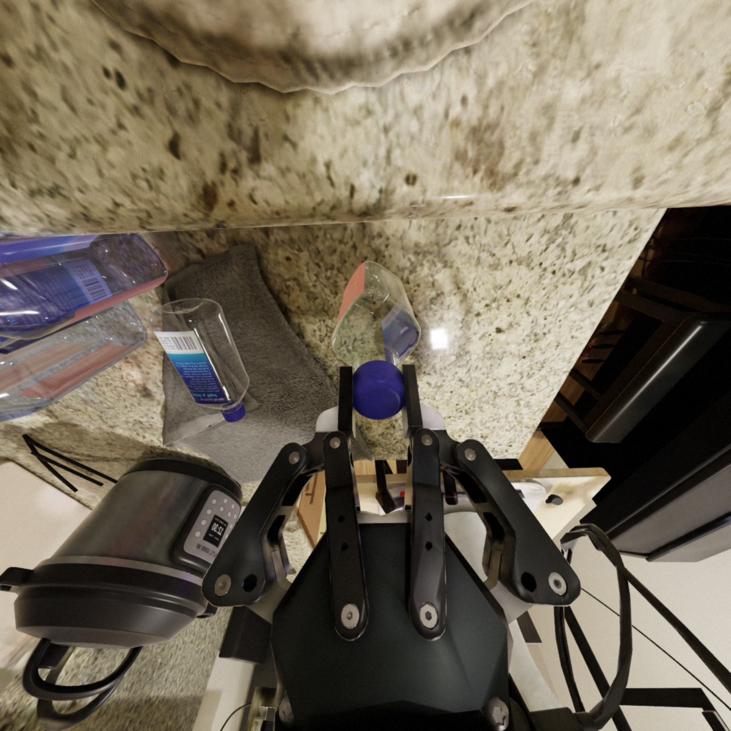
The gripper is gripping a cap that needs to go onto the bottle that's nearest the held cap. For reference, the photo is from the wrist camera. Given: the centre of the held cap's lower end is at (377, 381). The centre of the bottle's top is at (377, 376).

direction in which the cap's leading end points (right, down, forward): [0.01, -0.53, 0.85]
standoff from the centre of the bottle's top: 5.4 mm
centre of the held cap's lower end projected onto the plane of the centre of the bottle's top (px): (377, 375)
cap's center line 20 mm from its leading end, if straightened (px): (378, 404)
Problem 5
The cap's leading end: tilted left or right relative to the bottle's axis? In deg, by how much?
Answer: left, 0.2°
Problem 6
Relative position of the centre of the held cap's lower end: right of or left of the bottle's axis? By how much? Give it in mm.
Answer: left, 0.1 mm
